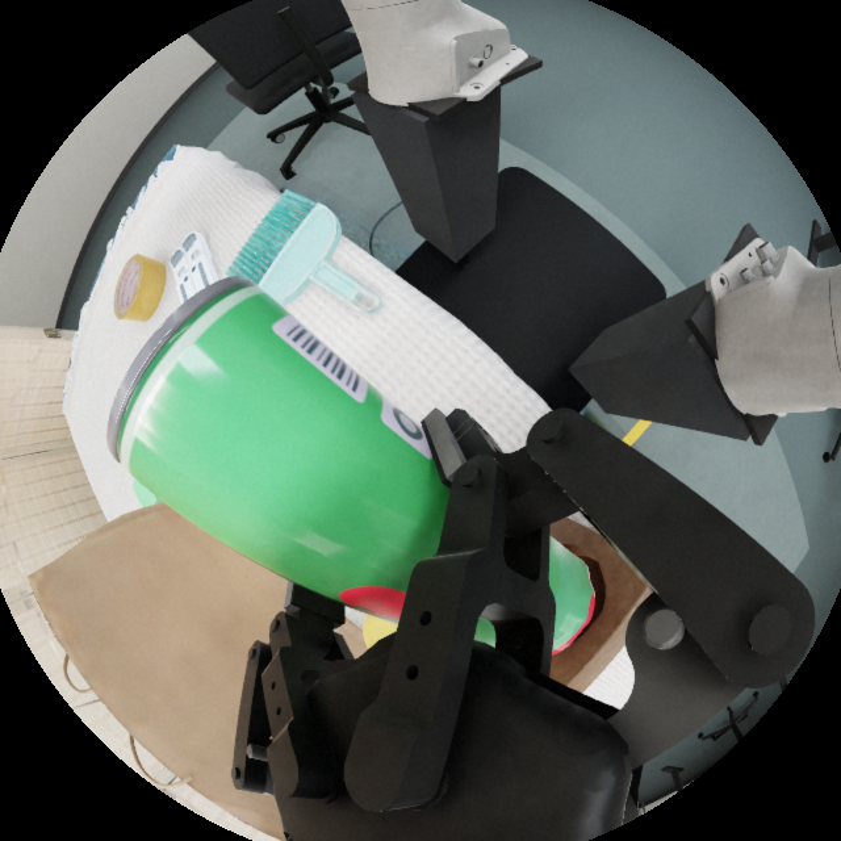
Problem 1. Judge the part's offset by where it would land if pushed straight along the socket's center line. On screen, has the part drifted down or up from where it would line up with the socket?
Down

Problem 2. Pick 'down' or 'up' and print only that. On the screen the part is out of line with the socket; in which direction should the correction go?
up

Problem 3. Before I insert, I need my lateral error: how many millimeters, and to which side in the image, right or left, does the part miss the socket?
3.3 mm, left

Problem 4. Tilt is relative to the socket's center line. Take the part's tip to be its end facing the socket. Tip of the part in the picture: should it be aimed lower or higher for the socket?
lower

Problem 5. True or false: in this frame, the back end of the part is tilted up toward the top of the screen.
False
